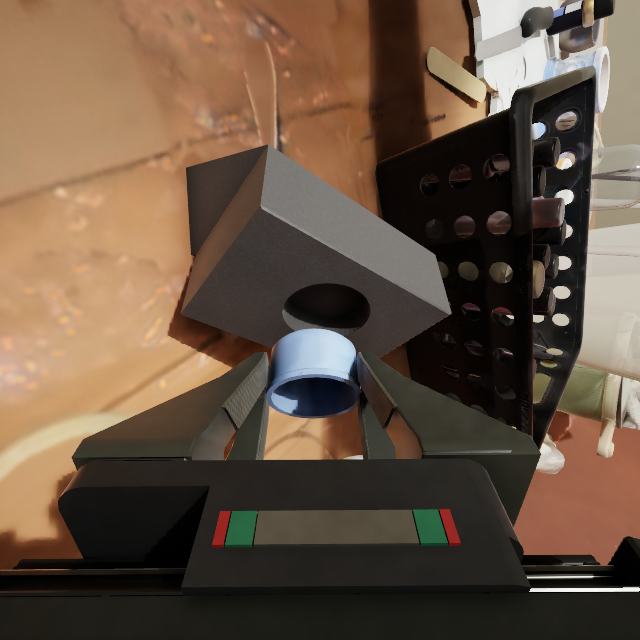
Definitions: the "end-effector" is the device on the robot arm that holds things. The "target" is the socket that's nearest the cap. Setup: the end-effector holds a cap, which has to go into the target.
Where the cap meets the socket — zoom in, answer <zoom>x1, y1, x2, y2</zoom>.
<zoom>190, 240, 410, 460</zoom>
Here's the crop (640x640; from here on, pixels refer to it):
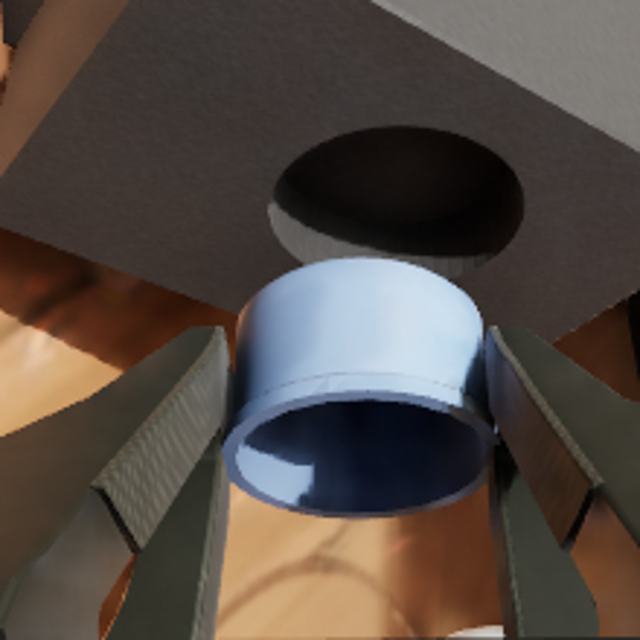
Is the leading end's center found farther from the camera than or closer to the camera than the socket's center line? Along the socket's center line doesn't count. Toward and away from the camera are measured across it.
farther
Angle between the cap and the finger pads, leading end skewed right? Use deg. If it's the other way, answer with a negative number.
-1
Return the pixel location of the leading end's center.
(359, 321)
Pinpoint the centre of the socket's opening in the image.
(397, 213)
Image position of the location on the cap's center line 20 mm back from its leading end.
(360, 460)
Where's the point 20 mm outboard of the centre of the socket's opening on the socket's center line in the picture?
(400, 337)
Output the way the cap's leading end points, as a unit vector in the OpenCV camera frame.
[-0.02, -0.79, 0.61]
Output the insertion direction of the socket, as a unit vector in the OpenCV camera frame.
[-0.01, -0.80, 0.61]
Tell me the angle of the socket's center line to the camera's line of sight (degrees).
52°
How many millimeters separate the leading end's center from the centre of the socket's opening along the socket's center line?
15 mm
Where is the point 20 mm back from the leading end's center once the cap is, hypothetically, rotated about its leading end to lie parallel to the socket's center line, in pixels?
(359, 461)
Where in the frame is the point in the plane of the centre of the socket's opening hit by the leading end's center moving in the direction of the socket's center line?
(359, 229)
